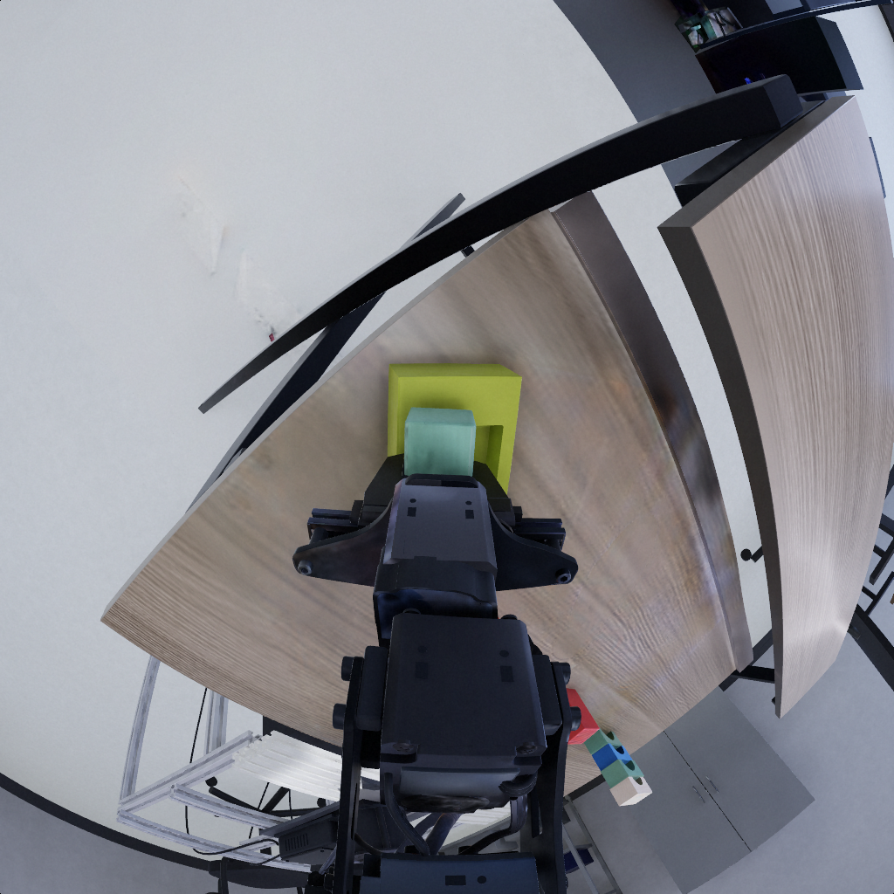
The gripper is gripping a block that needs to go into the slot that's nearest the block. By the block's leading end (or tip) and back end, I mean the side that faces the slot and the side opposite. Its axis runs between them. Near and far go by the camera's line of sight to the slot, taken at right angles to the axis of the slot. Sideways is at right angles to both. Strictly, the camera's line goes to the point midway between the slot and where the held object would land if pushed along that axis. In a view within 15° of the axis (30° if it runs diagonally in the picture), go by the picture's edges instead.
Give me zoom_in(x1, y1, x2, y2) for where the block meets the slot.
zoom_in(300, 320, 580, 600)
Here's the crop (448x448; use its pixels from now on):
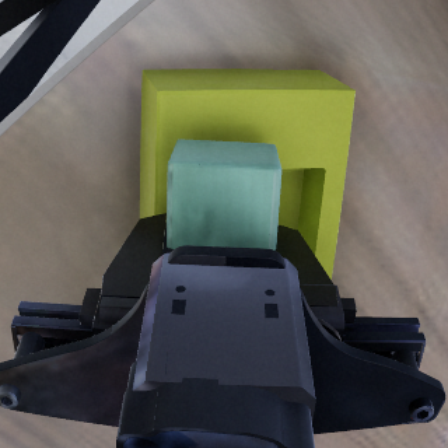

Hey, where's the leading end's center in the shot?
[222, 239]

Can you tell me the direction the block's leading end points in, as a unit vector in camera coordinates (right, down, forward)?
[-0.01, -0.29, 0.96]

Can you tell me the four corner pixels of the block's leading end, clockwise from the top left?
[176, 138], [275, 142], [263, 331], [172, 328]

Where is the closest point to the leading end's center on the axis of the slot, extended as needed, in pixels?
[280, 274]

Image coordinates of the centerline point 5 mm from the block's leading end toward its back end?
[221, 245]

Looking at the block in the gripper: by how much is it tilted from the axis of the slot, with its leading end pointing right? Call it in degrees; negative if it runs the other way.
9.6

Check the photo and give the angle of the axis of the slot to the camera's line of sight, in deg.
33.7 deg

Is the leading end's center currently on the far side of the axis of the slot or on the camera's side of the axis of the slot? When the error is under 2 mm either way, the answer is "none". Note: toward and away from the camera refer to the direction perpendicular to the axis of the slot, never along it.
Camera's side

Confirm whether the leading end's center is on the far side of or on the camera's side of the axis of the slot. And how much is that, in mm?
Camera's side, 22.4 mm

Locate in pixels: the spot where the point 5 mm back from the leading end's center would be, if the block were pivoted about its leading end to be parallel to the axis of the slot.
[226, 247]

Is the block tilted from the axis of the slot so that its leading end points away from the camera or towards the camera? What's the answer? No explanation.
Away

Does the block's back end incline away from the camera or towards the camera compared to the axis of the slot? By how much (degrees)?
Towards, 13.7 deg

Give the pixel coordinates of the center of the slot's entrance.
[270, 260]

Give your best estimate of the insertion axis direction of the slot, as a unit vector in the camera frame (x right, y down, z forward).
[-0.27, -0.39, 0.88]

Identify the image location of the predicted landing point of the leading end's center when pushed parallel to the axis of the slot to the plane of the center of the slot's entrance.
[214, 226]
